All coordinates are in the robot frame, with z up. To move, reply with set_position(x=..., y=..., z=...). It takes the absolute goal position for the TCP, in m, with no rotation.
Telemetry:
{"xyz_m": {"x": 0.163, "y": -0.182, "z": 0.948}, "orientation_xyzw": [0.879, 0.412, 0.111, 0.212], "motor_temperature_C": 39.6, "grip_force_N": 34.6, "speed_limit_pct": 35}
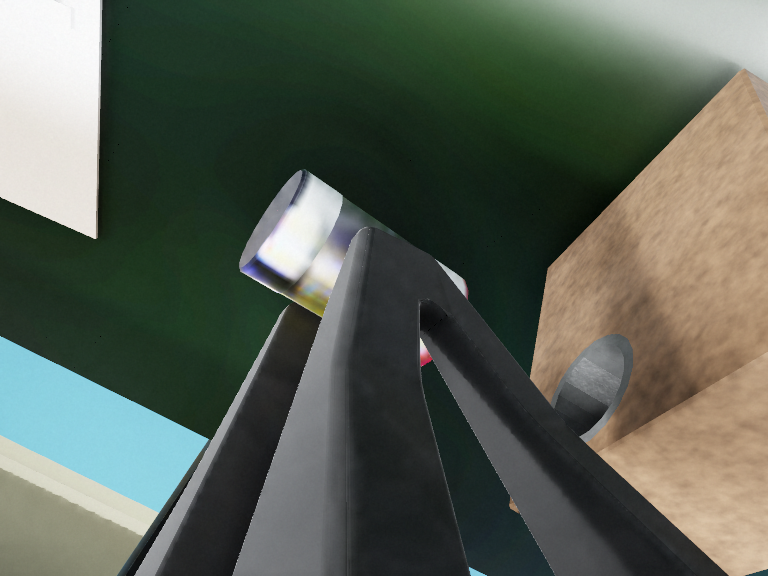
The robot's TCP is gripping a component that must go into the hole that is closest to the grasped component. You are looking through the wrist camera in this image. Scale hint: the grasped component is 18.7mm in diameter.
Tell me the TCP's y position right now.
-0.182 m
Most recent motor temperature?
39.6 C
